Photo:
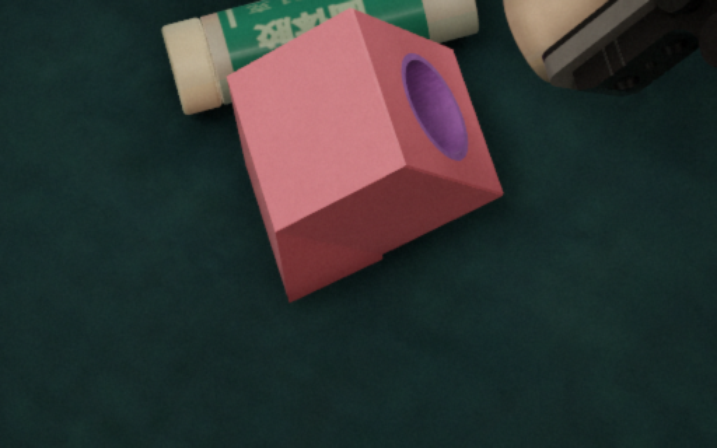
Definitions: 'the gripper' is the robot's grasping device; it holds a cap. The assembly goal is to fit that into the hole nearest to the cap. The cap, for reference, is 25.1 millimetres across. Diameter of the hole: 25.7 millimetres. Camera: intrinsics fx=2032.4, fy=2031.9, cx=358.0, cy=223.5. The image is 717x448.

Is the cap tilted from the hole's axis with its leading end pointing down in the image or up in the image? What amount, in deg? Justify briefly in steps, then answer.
Leading end at (529, 35)
10 mm back along its center line: (565, 17)
If it were straight, that would be at (565, 16)
The difference has a component of 1.0 px down in the image
At about 4.19 px/mm, that's 1.0 / 4.19 = 0.2 mm
Its back end leans asin(0.2 / 10) = 1° that way, so its leading end points up in the image
Final answer: 1° up
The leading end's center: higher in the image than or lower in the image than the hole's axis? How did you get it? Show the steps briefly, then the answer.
Leading end at (529, 35), hole at (435, 106)
Gap along the axis ≈ 30.4 mm
Pushed straight in, it lands at (425, 90)
Its miss has a component of 19.2 px up in the image
Scale that way ≈ 4.04 px/mm
Offset = 19.2 / 4.04 = 4.8 mm
Final answer: Higher
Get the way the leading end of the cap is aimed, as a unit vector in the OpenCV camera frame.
[-0.83, 0.39, 0.40]
